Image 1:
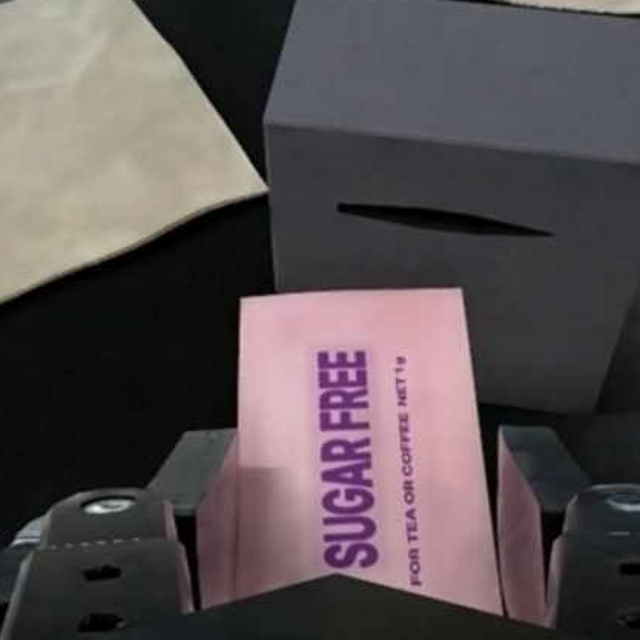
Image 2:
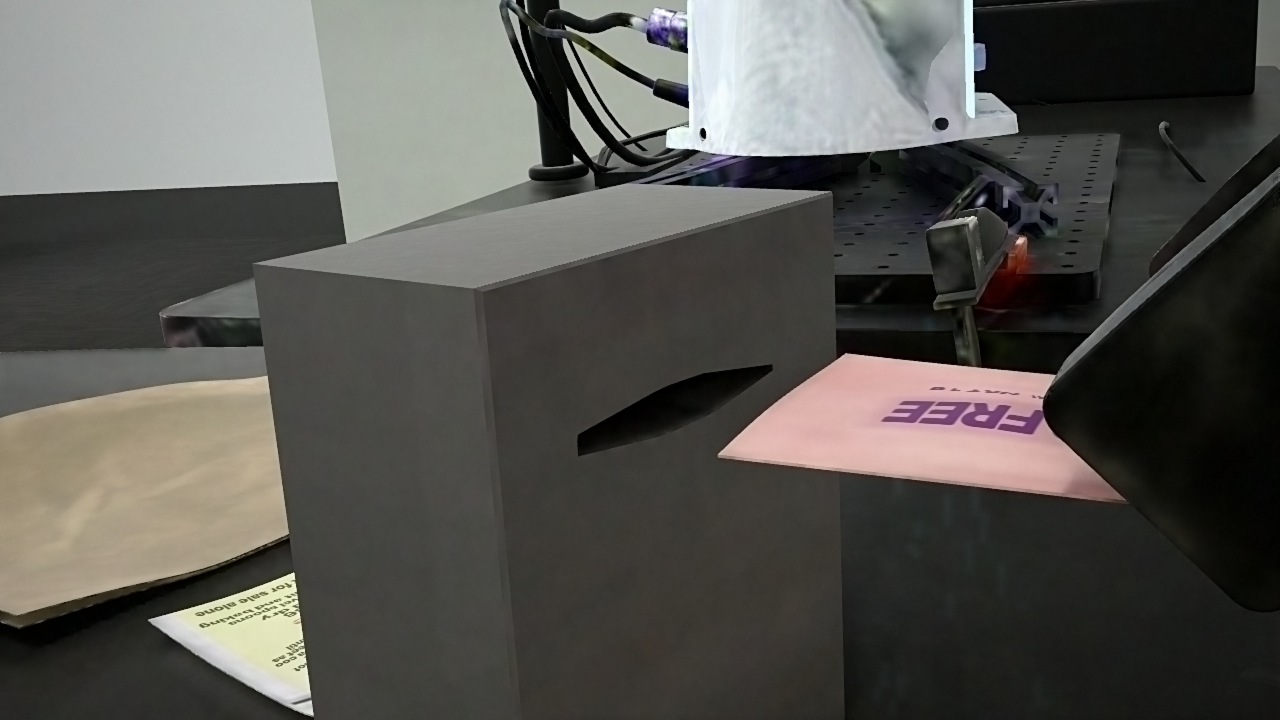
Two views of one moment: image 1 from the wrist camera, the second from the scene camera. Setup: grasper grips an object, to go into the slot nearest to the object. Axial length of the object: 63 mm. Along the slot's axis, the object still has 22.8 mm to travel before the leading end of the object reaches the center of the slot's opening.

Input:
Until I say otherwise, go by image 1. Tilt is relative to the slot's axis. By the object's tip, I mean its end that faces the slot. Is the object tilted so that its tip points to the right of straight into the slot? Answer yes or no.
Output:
no
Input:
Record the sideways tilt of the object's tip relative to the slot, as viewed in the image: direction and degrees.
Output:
Left, 11°
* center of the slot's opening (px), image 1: (444, 221)
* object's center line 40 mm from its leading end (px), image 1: (363, 536)
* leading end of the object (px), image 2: (786, 397)
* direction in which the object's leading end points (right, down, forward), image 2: [-0.88, -0.10, 0.46]
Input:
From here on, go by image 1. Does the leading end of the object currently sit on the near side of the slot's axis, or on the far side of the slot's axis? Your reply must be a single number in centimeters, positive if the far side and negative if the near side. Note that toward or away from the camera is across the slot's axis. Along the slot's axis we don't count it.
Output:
-0.67
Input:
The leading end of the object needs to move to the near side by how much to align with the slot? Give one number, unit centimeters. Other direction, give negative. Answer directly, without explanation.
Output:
-0.67
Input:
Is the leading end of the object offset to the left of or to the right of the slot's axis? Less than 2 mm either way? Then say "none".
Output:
left
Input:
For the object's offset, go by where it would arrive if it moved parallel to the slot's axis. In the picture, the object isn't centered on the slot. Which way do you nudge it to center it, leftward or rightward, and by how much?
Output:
Rightward, 13.5 mm
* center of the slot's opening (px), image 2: (684, 403)
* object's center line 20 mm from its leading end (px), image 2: (991, 422)
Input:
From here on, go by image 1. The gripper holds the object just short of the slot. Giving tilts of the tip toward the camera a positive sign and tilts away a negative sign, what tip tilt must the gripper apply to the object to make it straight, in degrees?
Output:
-2°
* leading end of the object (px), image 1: (351, 291)
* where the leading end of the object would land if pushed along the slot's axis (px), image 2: (608, 369)
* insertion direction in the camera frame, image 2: [-0.78, -0.11, 0.61]
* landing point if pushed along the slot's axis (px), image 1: (370, 184)
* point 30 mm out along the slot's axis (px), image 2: (916, 441)
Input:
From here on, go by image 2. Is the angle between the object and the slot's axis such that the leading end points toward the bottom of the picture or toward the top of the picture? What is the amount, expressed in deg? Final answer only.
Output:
down, 2°
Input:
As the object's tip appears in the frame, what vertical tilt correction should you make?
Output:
Tip tilted up
